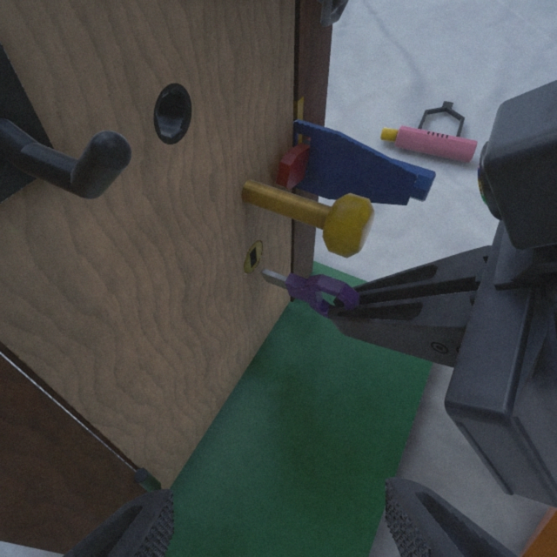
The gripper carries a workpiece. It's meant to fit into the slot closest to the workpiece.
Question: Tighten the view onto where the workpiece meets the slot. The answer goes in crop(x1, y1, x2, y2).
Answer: crop(210, 220, 320, 330)
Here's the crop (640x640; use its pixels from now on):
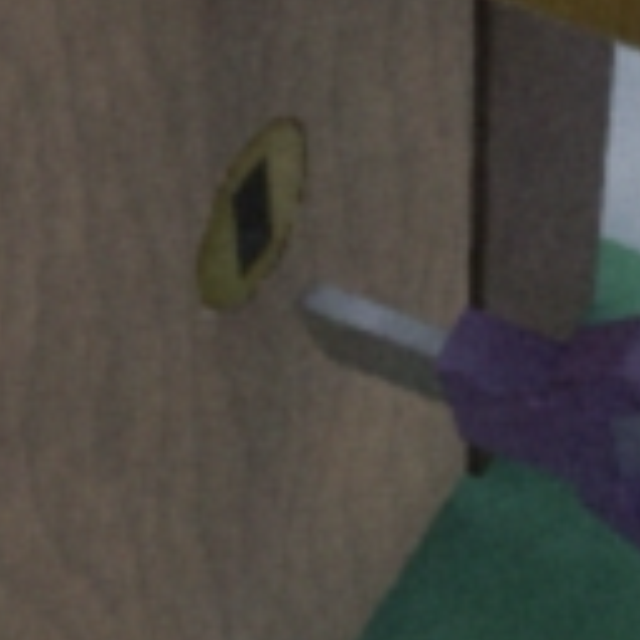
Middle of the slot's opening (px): [252, 218]
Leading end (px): [305, 314]
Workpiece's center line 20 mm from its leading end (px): [512, 393]
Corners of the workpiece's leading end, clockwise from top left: [301, 279], [321, 326], [308, 348], [288, 302]
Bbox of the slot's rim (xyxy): [236, 159, 268, 270]
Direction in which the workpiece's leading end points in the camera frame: [-0.88, -0.33, 0.35]
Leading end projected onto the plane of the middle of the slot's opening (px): [198, 268]
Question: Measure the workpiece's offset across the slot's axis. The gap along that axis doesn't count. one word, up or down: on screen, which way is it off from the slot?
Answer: down
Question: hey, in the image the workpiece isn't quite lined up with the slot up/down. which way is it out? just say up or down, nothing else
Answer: down
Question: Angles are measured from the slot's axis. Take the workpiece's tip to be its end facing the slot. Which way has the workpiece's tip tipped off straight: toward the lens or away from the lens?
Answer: Away from the lens, by 3°.
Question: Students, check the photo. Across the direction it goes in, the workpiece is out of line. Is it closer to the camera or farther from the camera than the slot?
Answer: Closer
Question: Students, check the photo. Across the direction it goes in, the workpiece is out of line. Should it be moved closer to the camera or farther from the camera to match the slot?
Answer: Farther
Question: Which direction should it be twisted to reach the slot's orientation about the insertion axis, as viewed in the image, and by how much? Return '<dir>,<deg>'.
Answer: clockwise,15
